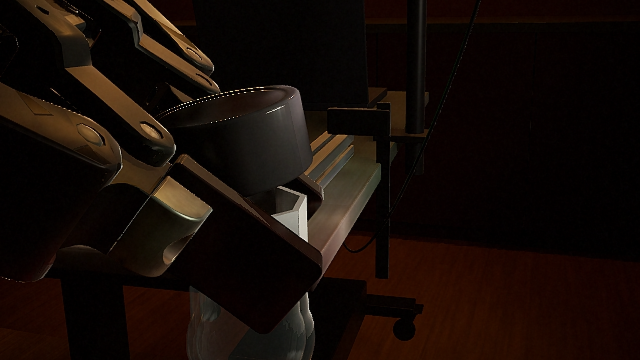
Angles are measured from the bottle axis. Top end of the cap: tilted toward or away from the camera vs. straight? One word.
toward
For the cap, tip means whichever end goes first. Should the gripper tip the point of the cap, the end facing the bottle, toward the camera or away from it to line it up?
Toward the camera
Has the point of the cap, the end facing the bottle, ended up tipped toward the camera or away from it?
Away from it
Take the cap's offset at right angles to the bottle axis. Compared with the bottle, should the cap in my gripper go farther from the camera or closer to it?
It should go closer to the camera.
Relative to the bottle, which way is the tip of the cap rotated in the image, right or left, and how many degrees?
Right, 11 degrees
